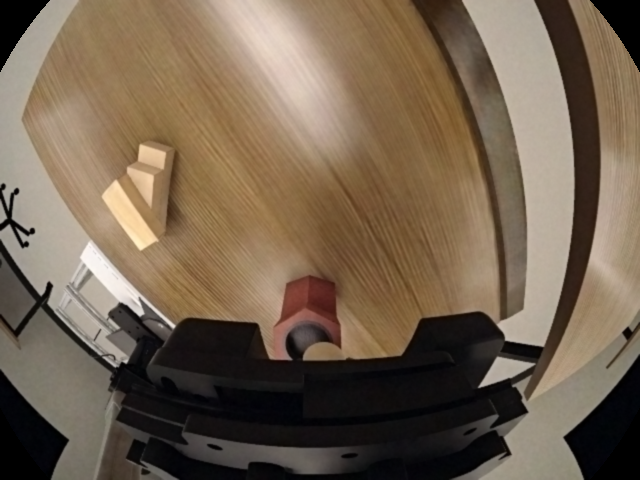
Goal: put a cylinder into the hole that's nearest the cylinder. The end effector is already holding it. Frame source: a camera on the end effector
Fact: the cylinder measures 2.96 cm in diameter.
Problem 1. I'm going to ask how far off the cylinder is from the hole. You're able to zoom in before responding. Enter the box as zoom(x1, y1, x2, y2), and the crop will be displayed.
zoom(240, 300, 370, 430)
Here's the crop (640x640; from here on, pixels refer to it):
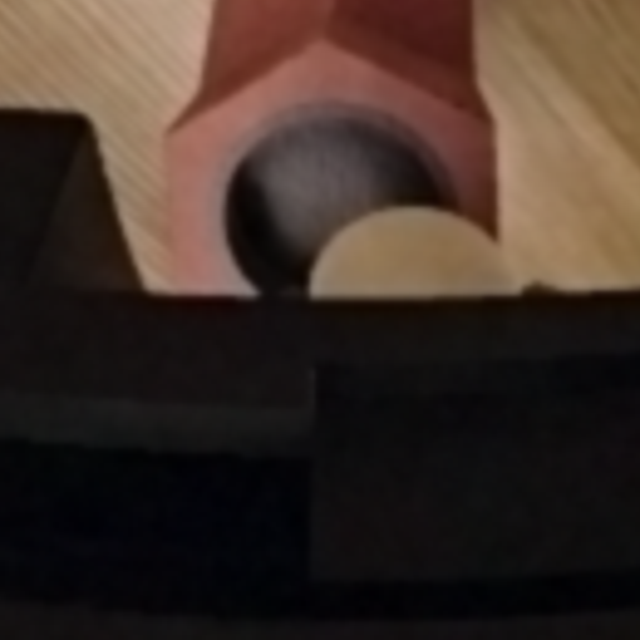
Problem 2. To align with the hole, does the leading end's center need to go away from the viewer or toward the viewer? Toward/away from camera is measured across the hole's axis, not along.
Toward
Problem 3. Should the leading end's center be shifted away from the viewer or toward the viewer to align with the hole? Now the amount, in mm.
Toward, 7.6 mm
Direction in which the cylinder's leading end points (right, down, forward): [-0.02, 0.00, 1.00]
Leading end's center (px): (413, 298)
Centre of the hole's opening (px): (333, 222)
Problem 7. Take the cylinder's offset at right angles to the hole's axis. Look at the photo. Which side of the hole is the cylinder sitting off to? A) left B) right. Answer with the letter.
B
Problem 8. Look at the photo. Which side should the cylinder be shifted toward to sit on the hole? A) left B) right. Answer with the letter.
A
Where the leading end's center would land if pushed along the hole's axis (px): (410, 271)
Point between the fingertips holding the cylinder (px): (407, 312)
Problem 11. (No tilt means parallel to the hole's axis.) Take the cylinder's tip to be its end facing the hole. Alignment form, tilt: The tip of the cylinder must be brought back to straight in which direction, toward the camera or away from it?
The tip must be brought back 8° away from the camera.
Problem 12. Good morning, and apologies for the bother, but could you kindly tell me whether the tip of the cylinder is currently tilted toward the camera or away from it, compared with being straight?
Toward
